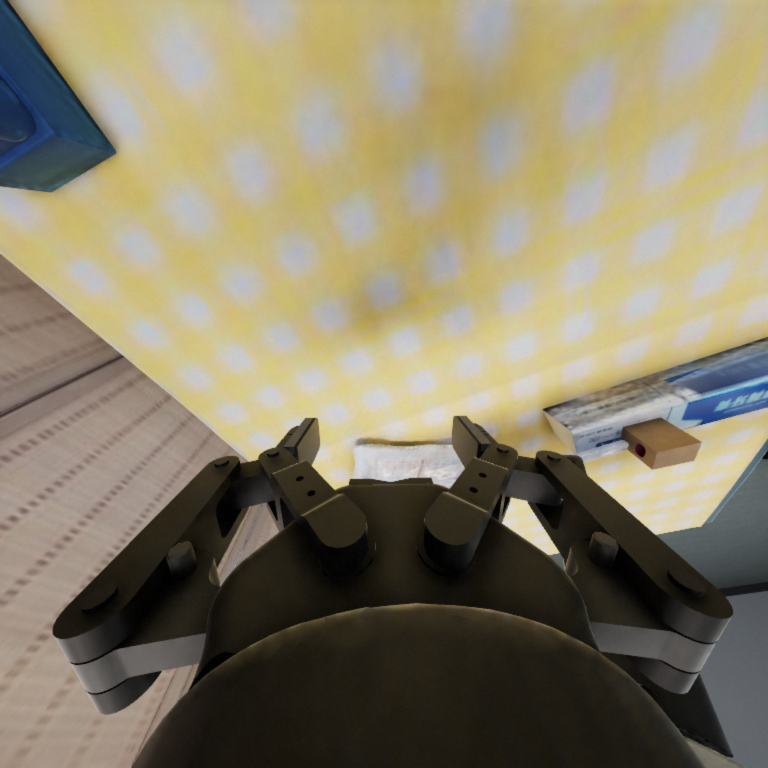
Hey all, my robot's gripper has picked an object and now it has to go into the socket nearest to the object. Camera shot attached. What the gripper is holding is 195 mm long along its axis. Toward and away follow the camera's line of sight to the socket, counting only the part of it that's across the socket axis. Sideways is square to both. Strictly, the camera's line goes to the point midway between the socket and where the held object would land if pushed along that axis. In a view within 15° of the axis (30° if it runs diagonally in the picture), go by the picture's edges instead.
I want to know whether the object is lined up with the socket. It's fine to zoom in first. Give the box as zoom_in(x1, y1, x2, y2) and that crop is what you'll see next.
zoom_in(560, 380, 660, 480)
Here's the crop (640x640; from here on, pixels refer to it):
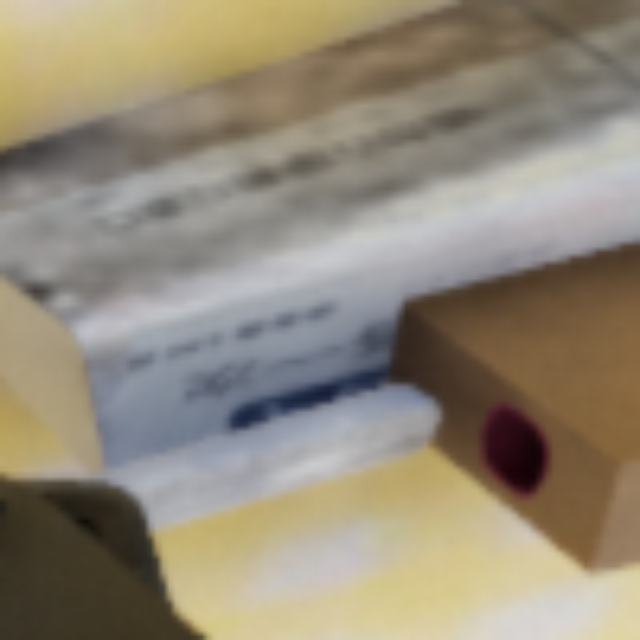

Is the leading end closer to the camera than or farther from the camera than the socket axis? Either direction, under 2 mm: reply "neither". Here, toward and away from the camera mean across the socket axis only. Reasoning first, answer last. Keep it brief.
Leading end at (432, 410), socket at (514, 450)
Gap along the axis ≈ 2.6 mm
Pushed straight in, it lands at (449, 406)
Its miss has a component of 28.9 px farther from the camera
Scale that way ≈ 4.04 px/mm
Offset = 28.9 / 4.04 = 7.2 mm
Answer: Farther

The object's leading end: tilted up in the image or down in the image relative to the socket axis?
Up

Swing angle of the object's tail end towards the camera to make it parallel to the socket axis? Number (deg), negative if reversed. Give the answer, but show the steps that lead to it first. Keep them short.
Leading end at (432, 410)
30 mm back along its center line: (247, 462)
If it were straight, that would be at (239, 456)
The difference has a component of 3.3 px closer to the camera
At about 3.07 px/mm, that's 3.3 / 3.07 = 1.1 mm
Its tail end leans asin(1.1 / 30) = 2° that way, so its leading end points farther from the camera
Answer: -2

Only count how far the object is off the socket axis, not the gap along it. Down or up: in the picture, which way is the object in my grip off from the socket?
up

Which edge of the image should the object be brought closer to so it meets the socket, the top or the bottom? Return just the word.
bottom

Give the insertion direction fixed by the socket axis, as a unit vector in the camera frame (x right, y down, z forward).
[0.93, -0.31, -0.18]

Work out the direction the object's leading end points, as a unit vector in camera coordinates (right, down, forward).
[0.93, -0.33, -0.13]
